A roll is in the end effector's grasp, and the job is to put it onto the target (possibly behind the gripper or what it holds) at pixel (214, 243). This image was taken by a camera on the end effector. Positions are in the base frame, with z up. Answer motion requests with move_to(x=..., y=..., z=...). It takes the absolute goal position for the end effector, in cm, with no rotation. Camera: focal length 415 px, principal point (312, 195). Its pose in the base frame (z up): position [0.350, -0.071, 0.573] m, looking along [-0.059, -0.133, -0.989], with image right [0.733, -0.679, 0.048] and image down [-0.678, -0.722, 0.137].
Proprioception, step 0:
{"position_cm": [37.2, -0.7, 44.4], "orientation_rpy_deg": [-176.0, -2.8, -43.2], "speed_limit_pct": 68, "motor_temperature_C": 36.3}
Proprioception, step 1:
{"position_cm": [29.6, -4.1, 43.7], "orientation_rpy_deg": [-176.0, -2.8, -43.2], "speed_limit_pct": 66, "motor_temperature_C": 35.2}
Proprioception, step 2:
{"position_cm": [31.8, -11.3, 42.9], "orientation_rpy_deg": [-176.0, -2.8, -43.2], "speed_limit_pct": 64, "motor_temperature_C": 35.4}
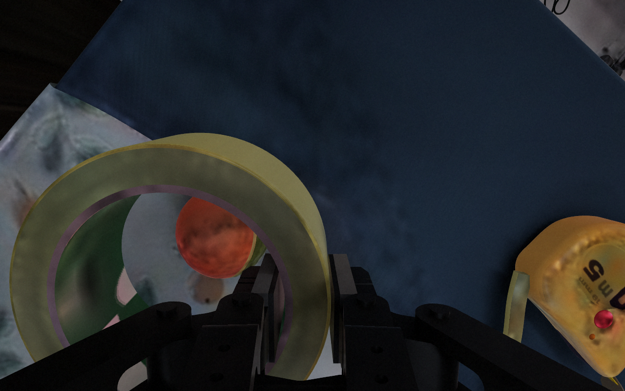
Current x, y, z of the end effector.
[31.8, -11.3, 42.9]
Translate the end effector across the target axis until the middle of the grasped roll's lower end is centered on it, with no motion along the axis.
move_to(x=31.8, y=-11.3, z=42.9)
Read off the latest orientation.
[-176.0, -2.8, -43.2]
